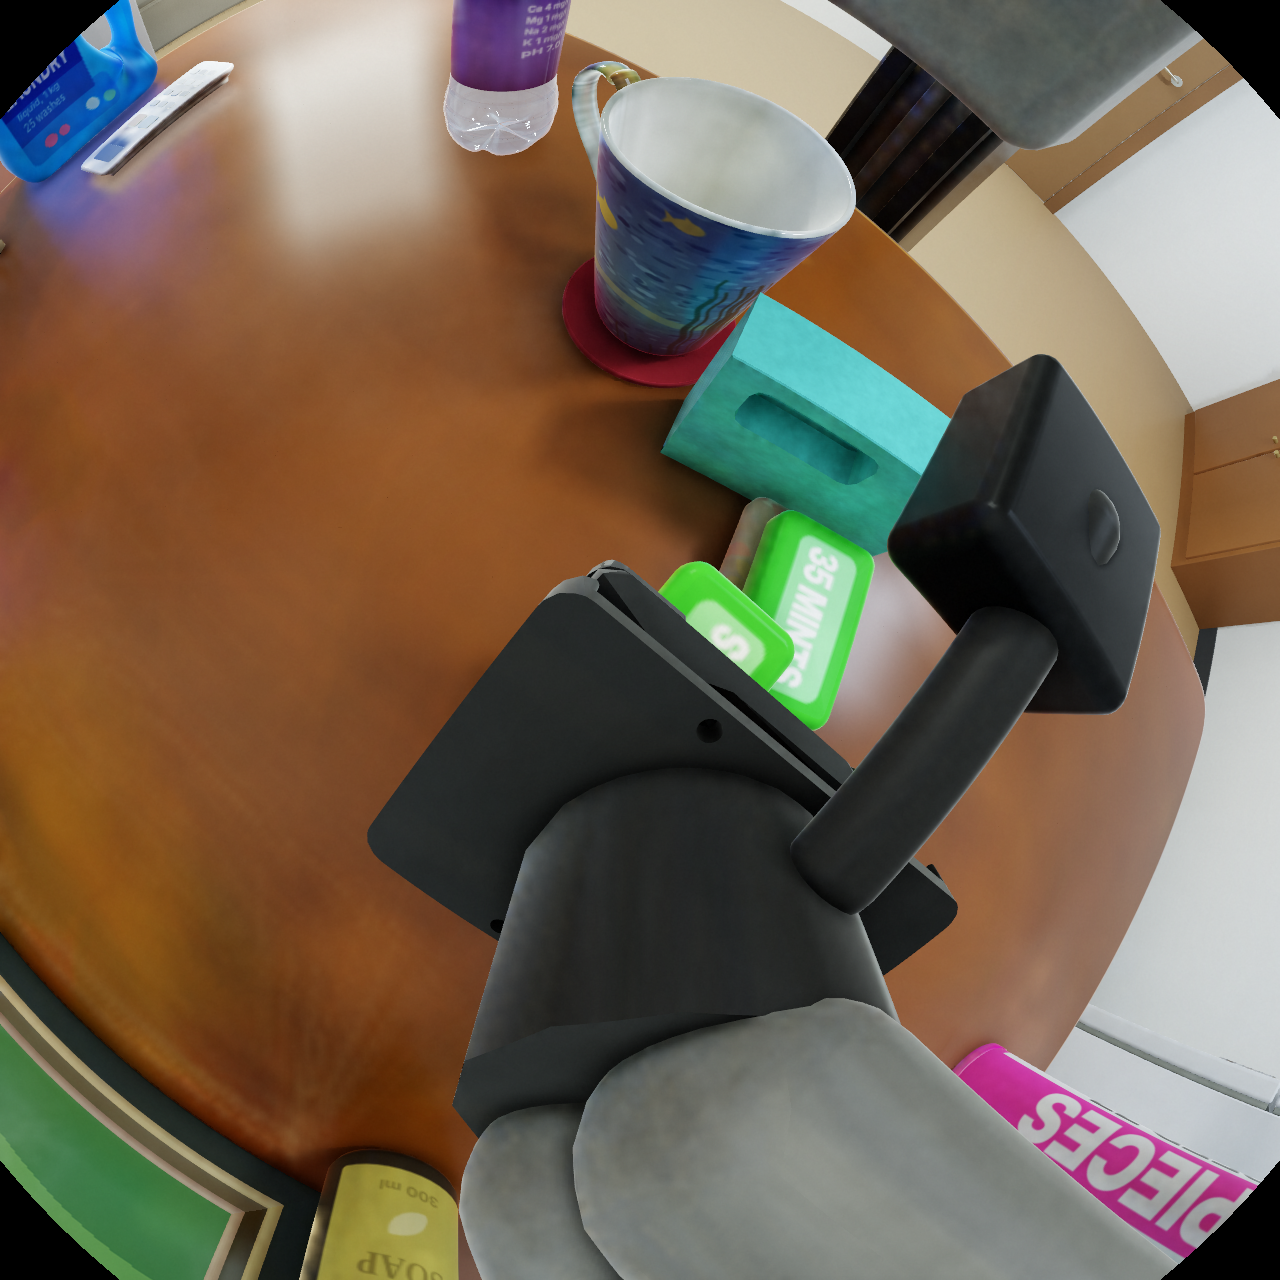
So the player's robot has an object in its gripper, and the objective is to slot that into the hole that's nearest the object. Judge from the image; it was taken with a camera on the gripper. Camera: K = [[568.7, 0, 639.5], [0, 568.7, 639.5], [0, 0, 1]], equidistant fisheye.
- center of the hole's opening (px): (807, 441)
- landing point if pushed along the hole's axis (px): (799, 455)
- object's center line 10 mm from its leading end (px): (728, 622)
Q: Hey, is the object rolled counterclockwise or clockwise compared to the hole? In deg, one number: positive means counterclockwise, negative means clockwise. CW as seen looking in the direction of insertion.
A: 2
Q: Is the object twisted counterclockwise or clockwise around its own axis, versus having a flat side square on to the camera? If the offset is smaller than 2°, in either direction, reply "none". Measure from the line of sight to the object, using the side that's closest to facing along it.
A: clockwise
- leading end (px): (747, 600)
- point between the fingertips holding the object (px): (671, 691)
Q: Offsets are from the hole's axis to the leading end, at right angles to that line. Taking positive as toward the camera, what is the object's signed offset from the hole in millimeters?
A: -11.0 mm
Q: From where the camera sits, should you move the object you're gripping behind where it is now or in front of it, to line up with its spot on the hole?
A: In front
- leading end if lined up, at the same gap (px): (753, 591)
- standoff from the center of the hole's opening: 60.7 mm
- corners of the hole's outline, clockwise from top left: (757, 387), (886, 467), (847, 488), (728, 418)
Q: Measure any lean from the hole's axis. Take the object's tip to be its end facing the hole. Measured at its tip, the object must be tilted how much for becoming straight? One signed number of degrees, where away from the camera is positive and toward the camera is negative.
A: +7°
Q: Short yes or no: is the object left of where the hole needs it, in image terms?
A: Yes
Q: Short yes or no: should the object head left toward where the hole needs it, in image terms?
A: No
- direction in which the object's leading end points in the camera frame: [0.64, -0.77, -0.01]
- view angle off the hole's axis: 56°
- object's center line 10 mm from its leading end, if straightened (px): (737, 626)
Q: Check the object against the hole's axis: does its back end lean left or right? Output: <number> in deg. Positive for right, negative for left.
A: -18
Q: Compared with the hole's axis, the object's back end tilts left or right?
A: left
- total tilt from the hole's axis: 19°
